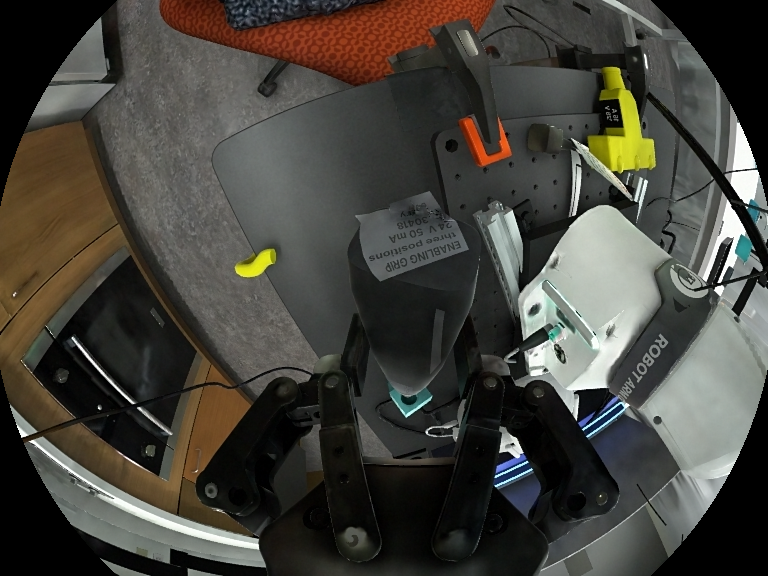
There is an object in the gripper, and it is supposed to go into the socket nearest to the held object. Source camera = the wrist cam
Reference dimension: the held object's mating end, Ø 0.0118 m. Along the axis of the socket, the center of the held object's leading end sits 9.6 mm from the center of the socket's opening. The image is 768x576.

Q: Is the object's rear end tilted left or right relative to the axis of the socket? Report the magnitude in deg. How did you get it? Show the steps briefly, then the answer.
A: Leading end at (407, 392)
50 mm back along its center line: (408, 380)
If it were straight, that would be at (407, 381)
The difference has a component of 1.0 px right
At about 1.2 px/mm, that's 1.0 / 1.2 = 0.8 mm
Its rear end leans asin(0.8 / 50) = 1° that way, so its leading end points left
Final answer: 1° right
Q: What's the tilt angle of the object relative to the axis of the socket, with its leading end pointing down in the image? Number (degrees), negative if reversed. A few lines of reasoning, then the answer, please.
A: Leading end at (407, 392)
50 mm back along its center line: (408, 380)
If it were straight, that would be at (407, 381)
The difference has a component of 1.2 px up in the image
At about 1.14 px/mm, that's 1.2 / 1.14 = 1.1 mm
Its rear end leans asin(1.1 / 50) = 1° that way, so its leading end points down in the image
Final answer: 1
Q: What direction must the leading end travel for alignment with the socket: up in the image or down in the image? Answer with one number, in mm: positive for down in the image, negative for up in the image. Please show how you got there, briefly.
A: Leading end at (407, 392), socket at (408, 396)
Gap along the axis ≈ 9.6 mm
Pushed straight in, it lands at (407, 394)
Its miss has a component of 2.5 px up in the image
Scale that way ≈ 0.92 px/mm
Offset = 2.5 / 0.92 = 2.7 mm
Final answer: 2.7
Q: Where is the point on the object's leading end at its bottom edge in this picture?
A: (407, 397)
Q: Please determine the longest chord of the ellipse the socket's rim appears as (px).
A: 17
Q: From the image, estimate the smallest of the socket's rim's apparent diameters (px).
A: 16
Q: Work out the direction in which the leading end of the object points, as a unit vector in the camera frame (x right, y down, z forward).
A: [0.06, 0.57, 0.82]
